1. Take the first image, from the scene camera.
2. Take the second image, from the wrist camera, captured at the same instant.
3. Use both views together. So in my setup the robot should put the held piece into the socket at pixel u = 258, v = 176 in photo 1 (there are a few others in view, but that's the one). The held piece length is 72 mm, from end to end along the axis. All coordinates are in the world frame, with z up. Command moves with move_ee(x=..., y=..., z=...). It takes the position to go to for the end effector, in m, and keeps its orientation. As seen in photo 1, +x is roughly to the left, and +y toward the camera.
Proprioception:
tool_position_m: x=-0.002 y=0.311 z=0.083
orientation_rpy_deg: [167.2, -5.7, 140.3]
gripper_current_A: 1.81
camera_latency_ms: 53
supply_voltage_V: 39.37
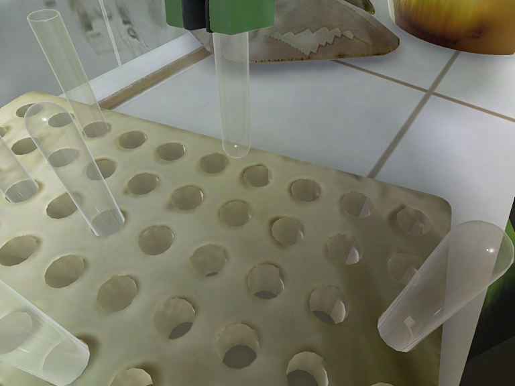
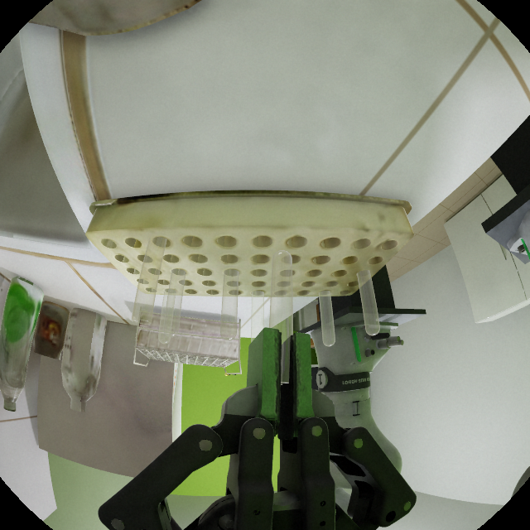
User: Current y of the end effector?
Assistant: 0.311 m
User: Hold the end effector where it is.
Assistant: move_ee(x=-0.002, y=0.311, z=0.083)
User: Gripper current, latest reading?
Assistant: 1.81 A
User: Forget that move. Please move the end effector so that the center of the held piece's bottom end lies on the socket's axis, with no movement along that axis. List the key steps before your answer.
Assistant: Now at x=-0.002 y=0.311 z=0.083
Move by x=-0.008 y=0.005 z=0.000
x: -0.002 - 0.008 = -0.010
y: 0.311 + 0.005 = 0.316
z: 0.083 + 0.000 = 0.083
Answer: move_ee(x=-0.010, y=0.316, z=0.083)
